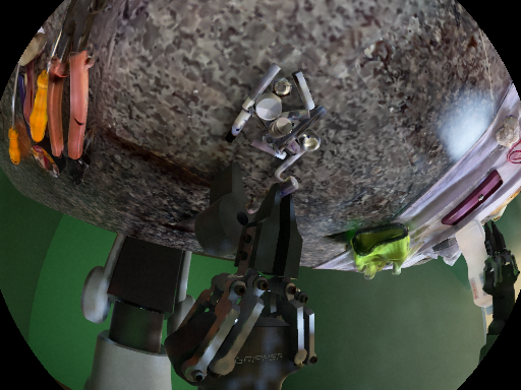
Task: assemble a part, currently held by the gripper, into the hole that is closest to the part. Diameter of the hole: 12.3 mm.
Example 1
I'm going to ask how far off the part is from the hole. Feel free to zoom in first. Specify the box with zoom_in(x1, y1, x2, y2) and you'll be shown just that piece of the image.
zoom_in(190, 160, 300, 270)
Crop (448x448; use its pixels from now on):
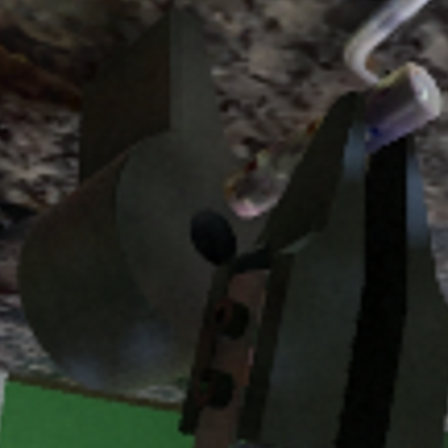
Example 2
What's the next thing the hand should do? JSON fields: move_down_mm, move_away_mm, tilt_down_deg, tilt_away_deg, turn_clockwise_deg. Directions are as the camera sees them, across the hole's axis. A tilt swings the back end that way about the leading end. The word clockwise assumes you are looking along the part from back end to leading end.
{"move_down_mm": 4.8, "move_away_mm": -3.4, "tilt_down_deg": 0, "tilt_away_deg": -1, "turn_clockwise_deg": 0}
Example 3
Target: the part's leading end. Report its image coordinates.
(238, 194)
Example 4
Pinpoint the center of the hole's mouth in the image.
(213, 236)
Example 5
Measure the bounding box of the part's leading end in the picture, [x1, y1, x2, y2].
[219, 171, 256, 218]
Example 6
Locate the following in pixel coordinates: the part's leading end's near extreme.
(223, 202)
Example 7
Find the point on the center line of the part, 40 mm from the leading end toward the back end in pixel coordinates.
(403, 100)
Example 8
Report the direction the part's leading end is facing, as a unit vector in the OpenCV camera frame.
[-0.72, 0.43, 0.55]
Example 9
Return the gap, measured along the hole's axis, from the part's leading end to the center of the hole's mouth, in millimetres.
8 mm
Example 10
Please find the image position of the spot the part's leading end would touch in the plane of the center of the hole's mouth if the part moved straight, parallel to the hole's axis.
(211, 210)
